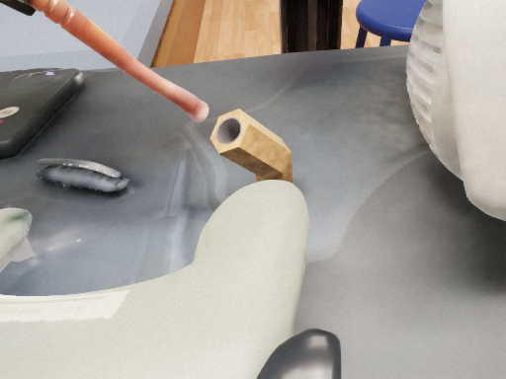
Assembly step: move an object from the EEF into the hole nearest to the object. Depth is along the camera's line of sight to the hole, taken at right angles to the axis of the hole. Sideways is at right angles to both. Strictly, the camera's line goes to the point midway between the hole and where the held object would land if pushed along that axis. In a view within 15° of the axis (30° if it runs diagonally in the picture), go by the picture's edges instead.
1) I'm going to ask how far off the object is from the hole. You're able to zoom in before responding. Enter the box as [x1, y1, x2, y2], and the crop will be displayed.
[120, 10, 280, 170]
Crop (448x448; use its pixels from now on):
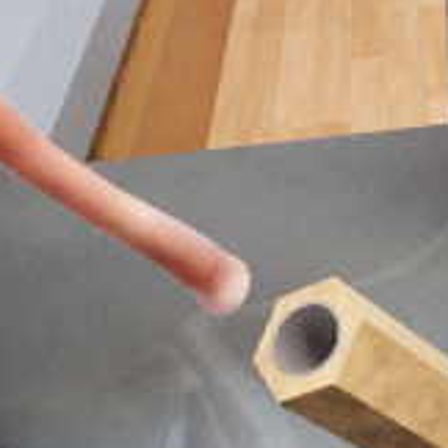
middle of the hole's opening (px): (305, 339)
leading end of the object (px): (231, 292)
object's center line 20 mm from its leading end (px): (141, 227)
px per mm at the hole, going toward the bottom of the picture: 5.7
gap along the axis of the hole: 20 mm
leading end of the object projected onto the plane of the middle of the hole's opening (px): (304, 338)
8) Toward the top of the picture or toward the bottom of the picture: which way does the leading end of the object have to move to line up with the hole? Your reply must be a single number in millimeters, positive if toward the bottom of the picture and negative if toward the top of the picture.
0
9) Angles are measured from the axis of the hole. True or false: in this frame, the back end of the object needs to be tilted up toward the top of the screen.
False
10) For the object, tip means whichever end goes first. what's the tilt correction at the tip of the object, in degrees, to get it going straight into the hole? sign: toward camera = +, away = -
-7°
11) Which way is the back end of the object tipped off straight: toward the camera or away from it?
The back end is tipped away from the camera.
